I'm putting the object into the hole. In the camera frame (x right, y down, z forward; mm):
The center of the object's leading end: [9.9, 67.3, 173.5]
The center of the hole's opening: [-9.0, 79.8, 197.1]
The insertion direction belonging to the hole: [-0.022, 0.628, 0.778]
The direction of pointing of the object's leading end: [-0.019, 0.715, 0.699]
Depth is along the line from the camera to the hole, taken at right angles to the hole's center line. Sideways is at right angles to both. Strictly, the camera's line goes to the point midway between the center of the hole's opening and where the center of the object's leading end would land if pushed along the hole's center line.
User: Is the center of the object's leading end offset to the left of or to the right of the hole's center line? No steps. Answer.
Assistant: right
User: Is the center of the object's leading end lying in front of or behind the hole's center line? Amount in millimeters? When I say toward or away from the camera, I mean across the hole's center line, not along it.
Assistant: in front, 4 mm
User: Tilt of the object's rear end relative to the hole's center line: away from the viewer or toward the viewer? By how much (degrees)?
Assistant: away, 7 degrees
